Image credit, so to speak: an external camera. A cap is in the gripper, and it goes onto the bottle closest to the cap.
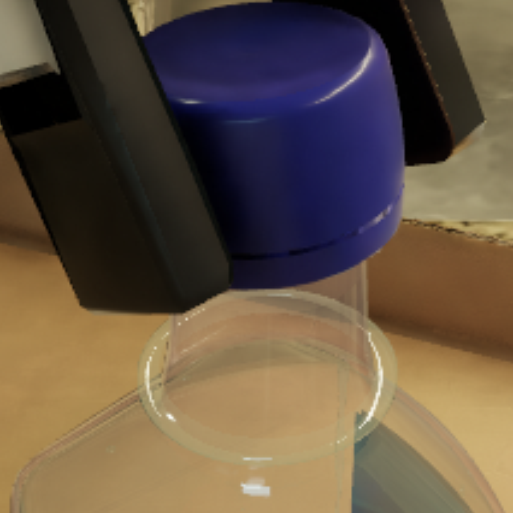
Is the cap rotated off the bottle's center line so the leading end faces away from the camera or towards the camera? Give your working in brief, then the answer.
Leading end at [274, 222]
20 mm back along its center line: [253, 62]
If it were straight, that would be at [274, 70]
The difference has a component of 9.3 px away from the camera
At about 4.75 px/mm, that's 9.3 / 4.75 = 2.0 mm
Its upper end leans asin(2.0 / 20) = 6° that way, so its leading end points towards the camera
Answer: Towards
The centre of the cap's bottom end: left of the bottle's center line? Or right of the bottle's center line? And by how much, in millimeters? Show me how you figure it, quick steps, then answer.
Leading end at [274, 222], bottle at [269, 252]
Gap along the axis ≈ 4.7 mm
Pushed straight on, it lands at [274, 254]
Its miss has a component of 4.6 px right
Scale that way ≈ 8.67 px/mm
Offset = 4.6 / 8.67 = 0.5 mm
Answer: 0.5 mm right
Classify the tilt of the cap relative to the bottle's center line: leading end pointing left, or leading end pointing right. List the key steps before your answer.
Leading end at [274, 222]
20 mm back along its center line: [253, 62]
If it were straight, that would be at [274, 70]
The difference has a component of 21.2 px left
At about 9.47 px/mm, that's 21.2 / 9.47 = 2.2 mm
Its upper end leans asin(2.2 / 20) = 6° that way, so its leading end points right
Answer: Right
